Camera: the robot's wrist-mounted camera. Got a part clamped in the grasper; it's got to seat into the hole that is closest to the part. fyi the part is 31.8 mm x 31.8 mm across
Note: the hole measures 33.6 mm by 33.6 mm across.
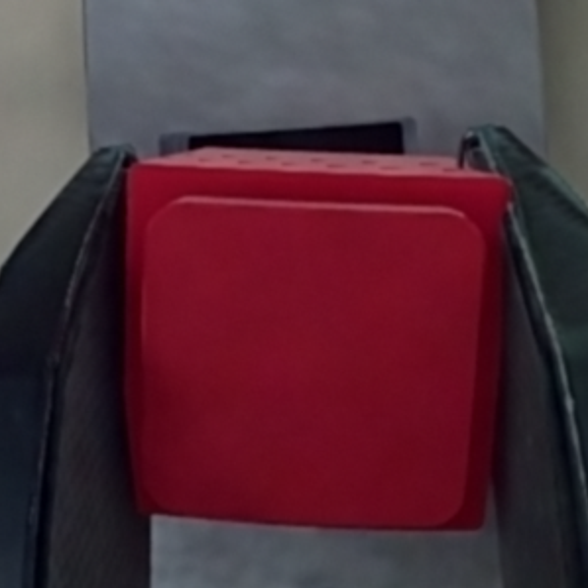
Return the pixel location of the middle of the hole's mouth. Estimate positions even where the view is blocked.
(294, 255)
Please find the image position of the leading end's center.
(322, 278)
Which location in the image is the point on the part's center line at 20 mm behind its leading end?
(317, 313)
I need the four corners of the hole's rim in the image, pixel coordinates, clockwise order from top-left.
(157, 133), (415, 116), (431, 370), (176, 384)
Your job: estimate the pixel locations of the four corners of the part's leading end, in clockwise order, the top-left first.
(202, 147), (454, 157), (440, 401), (194, 389)
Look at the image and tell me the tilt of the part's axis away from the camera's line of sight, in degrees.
11
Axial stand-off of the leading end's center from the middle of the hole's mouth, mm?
Unclear from nearly end-on: about 0 to 10 mm. A side view would help.
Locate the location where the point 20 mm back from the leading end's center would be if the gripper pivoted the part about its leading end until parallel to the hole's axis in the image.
(319, 307)
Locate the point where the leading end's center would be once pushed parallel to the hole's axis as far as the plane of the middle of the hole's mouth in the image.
(323, 275)
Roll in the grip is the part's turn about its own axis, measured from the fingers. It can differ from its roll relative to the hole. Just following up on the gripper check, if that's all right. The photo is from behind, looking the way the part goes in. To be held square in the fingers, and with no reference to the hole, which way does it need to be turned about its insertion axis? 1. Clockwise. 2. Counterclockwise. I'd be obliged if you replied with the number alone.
2
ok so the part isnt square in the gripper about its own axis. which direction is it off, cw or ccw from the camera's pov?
cw
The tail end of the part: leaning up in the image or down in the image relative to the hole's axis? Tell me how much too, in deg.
2 degrees down
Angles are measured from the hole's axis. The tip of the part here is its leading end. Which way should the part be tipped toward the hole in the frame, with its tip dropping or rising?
dropping
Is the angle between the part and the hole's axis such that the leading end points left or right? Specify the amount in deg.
1 degree right
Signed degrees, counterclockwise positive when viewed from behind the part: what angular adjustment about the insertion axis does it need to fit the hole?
+6
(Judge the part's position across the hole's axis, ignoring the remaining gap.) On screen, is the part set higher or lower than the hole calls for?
lower
